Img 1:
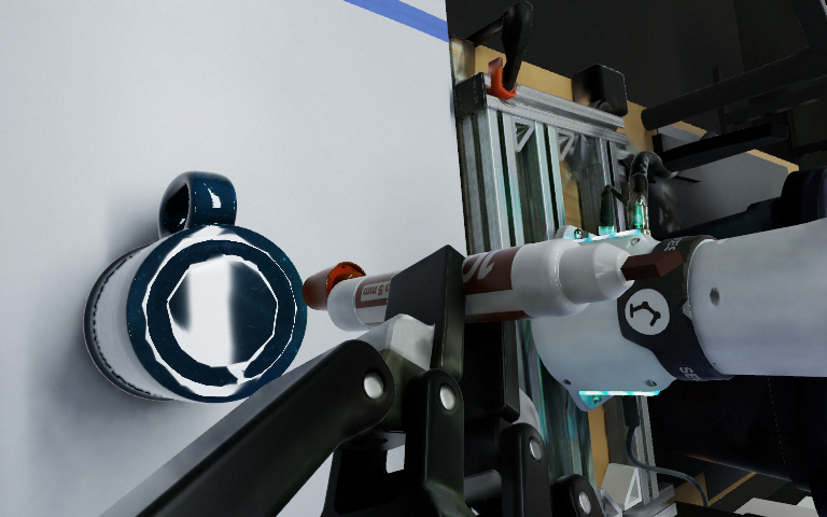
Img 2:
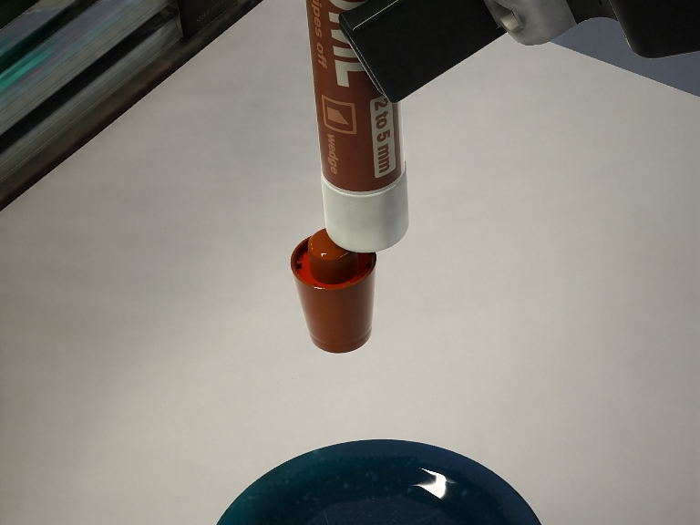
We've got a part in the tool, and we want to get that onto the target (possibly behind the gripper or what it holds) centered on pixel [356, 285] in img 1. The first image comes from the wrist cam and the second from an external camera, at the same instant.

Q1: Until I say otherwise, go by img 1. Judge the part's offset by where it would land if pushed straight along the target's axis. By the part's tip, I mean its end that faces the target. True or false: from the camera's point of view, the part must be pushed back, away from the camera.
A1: True

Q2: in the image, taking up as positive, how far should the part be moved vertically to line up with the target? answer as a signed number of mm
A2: +6.6 mm
